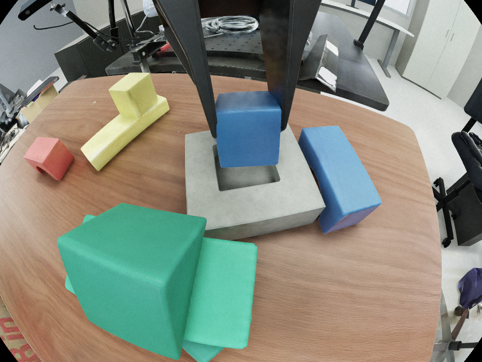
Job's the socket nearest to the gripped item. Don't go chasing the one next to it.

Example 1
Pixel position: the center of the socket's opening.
[244, 161]
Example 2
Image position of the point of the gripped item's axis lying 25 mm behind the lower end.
[246, 107]
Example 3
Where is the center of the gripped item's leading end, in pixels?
[248, 151]
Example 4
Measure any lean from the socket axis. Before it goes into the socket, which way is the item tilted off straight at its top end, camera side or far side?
Far side
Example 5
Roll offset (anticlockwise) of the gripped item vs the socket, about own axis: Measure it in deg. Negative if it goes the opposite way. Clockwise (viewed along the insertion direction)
-9.0
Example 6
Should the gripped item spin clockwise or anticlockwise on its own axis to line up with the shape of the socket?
Anticlockwise
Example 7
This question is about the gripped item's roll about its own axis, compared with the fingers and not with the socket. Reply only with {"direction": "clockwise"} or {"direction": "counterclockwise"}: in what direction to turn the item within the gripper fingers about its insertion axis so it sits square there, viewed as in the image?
{"direction": "counterclockwise"}
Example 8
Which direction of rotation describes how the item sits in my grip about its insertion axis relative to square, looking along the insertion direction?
Clockwise
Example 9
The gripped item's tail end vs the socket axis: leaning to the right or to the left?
Left
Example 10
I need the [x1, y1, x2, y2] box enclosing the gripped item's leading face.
[220, 137, 278, 168]
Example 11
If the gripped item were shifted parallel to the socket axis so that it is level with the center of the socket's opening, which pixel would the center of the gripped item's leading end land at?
[248, 157]
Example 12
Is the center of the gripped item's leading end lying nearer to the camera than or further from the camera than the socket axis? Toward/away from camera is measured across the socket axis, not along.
Further
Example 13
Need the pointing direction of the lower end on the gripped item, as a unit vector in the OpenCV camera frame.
[0.06, 0.74, 0.67]
